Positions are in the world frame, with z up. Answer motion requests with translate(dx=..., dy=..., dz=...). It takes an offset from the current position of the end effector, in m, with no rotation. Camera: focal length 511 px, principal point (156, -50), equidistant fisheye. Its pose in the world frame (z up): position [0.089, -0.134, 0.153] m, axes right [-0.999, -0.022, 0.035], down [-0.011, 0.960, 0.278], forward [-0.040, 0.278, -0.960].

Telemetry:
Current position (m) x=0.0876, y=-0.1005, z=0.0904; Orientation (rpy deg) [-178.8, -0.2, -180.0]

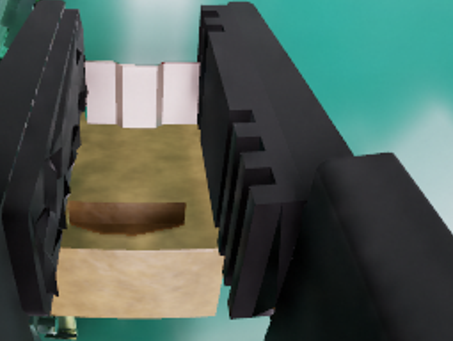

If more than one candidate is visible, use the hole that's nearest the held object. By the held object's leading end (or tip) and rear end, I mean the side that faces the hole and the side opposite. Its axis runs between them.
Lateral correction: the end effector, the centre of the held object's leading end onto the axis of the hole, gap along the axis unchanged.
translate(dx=0.0030, dy=0.0000, dz=-0.0078)
